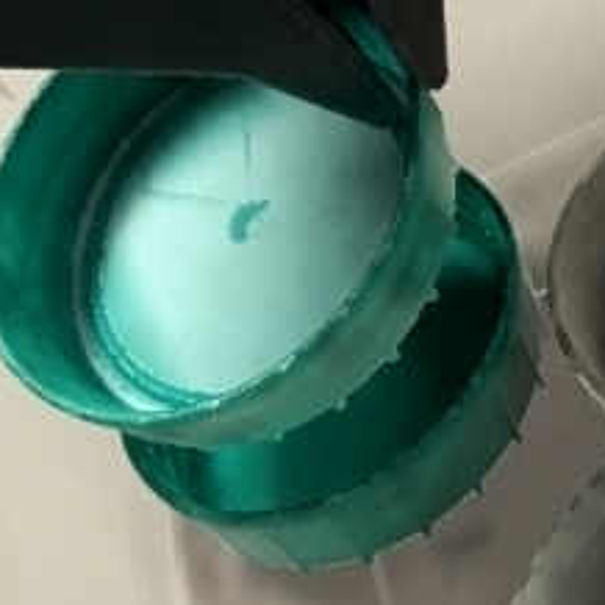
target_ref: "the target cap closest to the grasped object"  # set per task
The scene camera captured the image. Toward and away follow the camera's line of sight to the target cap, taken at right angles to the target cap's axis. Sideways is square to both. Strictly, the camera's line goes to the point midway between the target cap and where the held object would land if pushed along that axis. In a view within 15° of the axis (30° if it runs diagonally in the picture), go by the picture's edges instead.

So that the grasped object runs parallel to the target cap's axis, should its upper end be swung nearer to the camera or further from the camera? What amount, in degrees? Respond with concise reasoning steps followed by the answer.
Lower end at [255, 229]
10 mm back along its center line: [202, 184]
If it were straight, that would be at [204, 155]
The difference has a component of 18.3 px nearer to the camera
At about 7.16 px/mm, that's 18.3 / 7.16 = 2.6 mm
Its upper end leans asin(2.6 / 10) = 15° that way, so its lower end points further from the camera
Answer: further, 15 deg

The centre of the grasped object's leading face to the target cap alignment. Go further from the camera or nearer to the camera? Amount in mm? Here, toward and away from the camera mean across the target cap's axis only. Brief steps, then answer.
Lower end at [255, 229], target cap at [314, 314]
Gap along the axis ≈ 12.6 mm
Pushed straight on, it lands at [312, 313]
Its miss has a component of 1.8 px further from the camera
Scale that way ≈ 7.44 px/mm
Offset = 1.8 / 7.44 = 0.2 mm
Answer: nearer, 0.2 mm

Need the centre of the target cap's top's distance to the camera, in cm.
13.9 cm
